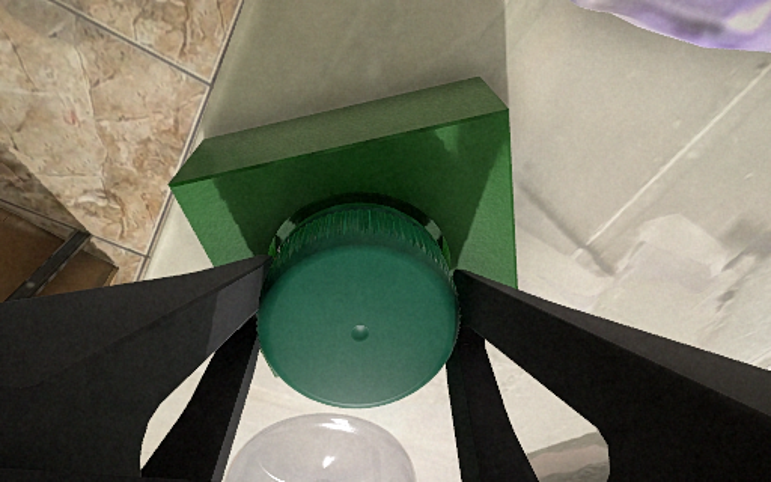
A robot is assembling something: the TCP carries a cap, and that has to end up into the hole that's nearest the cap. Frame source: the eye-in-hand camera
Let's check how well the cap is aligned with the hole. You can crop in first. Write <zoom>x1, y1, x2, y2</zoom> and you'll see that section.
<zoom>200, 50, 560, 410</zoom>
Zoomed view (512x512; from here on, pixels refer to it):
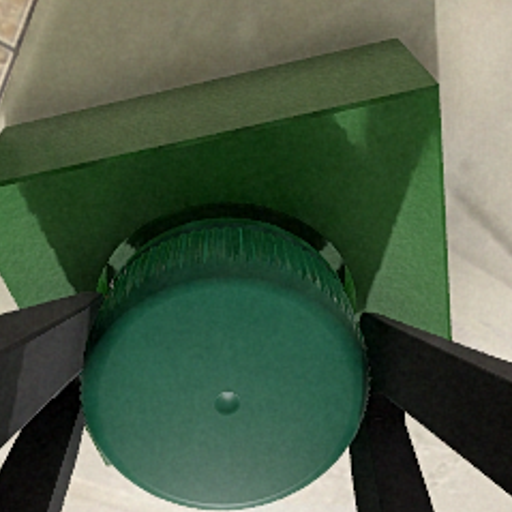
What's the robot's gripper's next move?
Tilt the cap's back end 13.4° away from the viewer, pivoting on its leading end. Then guide it straight in.
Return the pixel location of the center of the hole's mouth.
(227, 317)
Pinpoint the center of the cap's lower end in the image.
(227, 340)
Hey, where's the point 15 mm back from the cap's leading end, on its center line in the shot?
(229, 387)
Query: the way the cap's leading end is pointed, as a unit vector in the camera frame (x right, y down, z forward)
[-0.07, -0.36, 0.93]
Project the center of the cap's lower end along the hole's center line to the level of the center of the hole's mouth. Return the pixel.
(227, 320)
